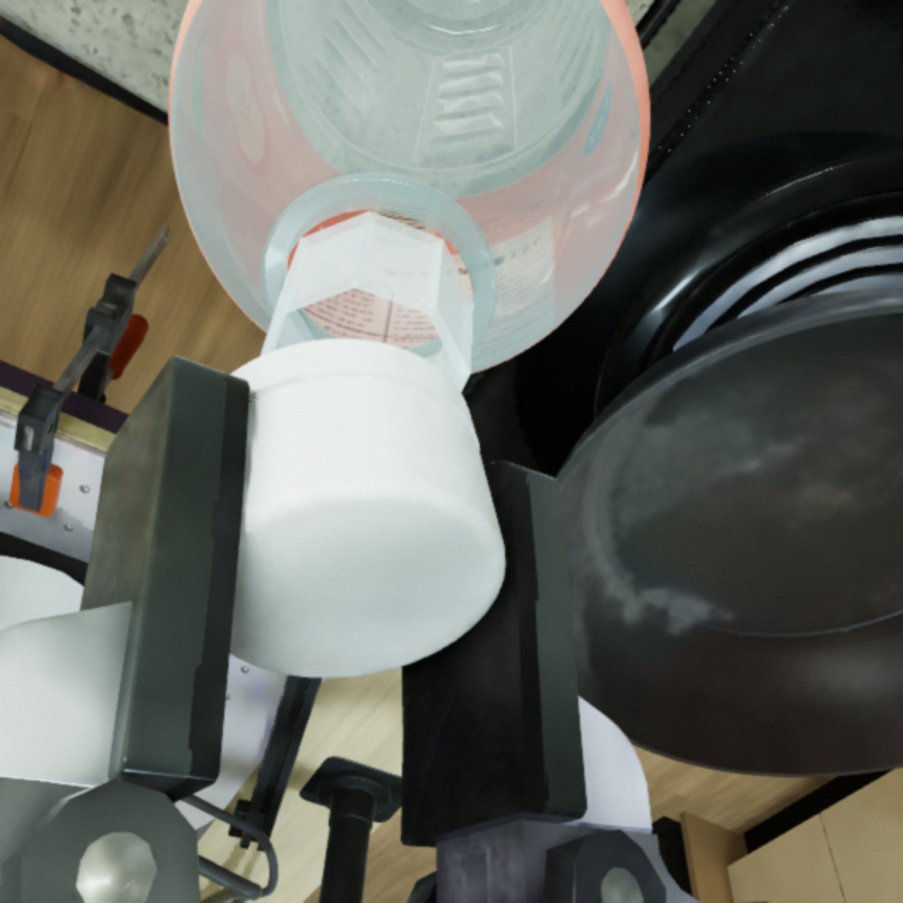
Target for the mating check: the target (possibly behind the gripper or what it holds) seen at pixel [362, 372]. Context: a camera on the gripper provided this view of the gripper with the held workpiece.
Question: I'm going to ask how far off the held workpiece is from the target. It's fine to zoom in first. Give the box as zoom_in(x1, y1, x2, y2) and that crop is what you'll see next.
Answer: zoom_in(100, 190, 630, 720)
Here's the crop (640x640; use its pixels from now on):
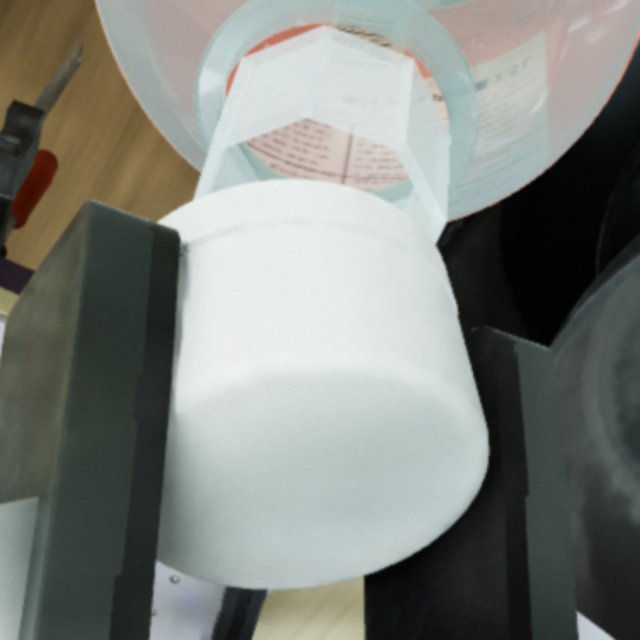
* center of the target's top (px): (316,220)
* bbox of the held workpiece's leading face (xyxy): [106, 176, 448, 423]
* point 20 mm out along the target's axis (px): (290,351)
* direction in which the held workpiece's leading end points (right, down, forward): [-0.17, -0.69, 0.70]
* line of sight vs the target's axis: 34.8 degrees
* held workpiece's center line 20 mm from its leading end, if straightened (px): (247,472)
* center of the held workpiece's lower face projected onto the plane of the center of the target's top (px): (299,233)

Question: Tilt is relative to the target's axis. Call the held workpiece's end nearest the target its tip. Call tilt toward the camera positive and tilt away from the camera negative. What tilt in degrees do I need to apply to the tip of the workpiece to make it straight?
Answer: -3.0°

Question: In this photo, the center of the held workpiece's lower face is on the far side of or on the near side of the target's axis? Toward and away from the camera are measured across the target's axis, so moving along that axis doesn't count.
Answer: far side

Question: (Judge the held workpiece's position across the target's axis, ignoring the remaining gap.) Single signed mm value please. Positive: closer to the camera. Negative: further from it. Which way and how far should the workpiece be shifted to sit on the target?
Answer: 1.9

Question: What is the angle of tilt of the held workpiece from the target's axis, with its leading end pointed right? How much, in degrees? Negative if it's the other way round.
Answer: -13.0
